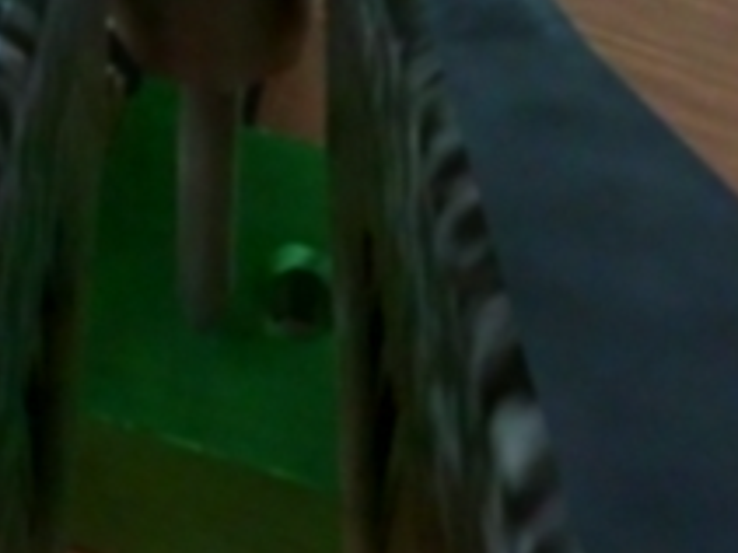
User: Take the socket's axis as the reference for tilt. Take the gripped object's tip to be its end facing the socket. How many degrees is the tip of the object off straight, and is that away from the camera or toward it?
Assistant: 12°, toward the camera
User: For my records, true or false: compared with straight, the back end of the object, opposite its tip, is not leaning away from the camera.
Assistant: False
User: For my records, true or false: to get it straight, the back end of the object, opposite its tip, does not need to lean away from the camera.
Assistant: True
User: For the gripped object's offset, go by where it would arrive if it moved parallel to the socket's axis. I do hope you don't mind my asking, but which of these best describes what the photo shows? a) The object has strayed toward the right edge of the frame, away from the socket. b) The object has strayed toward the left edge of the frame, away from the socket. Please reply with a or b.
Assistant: b
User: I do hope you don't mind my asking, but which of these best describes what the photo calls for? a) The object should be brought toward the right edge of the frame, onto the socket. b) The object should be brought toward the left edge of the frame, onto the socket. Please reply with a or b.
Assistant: a
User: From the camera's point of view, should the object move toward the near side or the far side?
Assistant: Toward the far side.
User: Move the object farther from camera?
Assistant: Yes
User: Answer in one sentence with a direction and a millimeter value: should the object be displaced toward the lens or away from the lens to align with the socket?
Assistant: It should be displaced 4.2 mm away from the lens.
